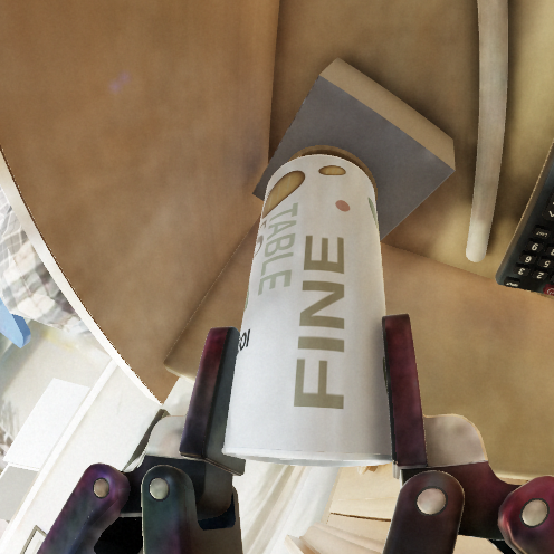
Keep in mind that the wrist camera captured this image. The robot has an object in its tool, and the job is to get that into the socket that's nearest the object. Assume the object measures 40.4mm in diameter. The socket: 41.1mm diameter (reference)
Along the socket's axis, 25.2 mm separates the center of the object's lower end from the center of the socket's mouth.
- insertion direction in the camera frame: [0.32, -0.63, 0.70]
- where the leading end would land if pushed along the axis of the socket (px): (337, 161)
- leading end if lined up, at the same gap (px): (312, 223)
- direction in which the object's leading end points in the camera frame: [0.06, -0.74, 0.68]

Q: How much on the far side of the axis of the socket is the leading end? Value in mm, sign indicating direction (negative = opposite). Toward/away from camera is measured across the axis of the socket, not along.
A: -15.5
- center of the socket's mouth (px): (328, 188)
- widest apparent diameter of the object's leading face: 106 px
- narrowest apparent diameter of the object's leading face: 77 px
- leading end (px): (320, 195)

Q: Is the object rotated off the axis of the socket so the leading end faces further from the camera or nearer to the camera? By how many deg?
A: 0°

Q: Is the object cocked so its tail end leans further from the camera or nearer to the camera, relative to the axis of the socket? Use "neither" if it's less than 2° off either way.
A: neither
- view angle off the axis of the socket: 39°
